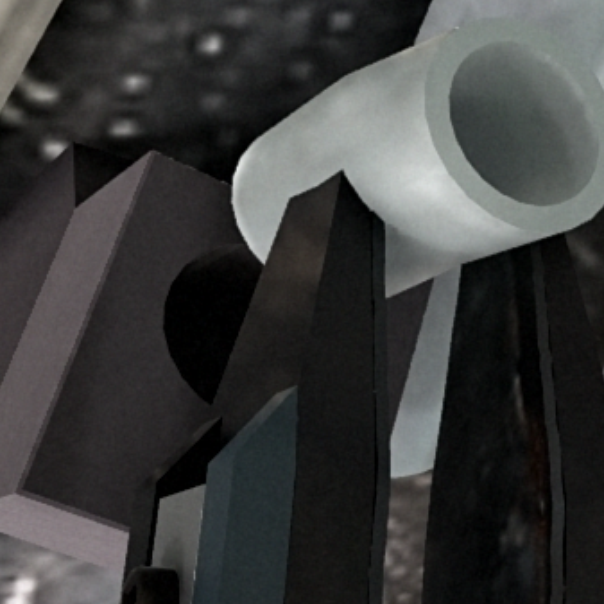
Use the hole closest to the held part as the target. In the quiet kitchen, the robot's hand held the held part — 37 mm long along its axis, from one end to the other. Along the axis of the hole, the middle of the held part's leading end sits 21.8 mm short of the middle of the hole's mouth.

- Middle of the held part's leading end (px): (331, 212)
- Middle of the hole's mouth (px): (264, 334)
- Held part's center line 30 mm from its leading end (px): (484, 141)
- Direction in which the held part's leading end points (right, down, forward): [-0.52, 0.33, 0.79]
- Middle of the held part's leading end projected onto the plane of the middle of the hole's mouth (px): (247, 256)
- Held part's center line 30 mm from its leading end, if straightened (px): (484, 132)
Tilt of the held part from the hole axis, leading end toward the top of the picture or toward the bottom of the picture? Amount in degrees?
Up, 1°
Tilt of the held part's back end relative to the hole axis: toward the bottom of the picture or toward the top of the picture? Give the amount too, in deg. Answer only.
Down, 1°
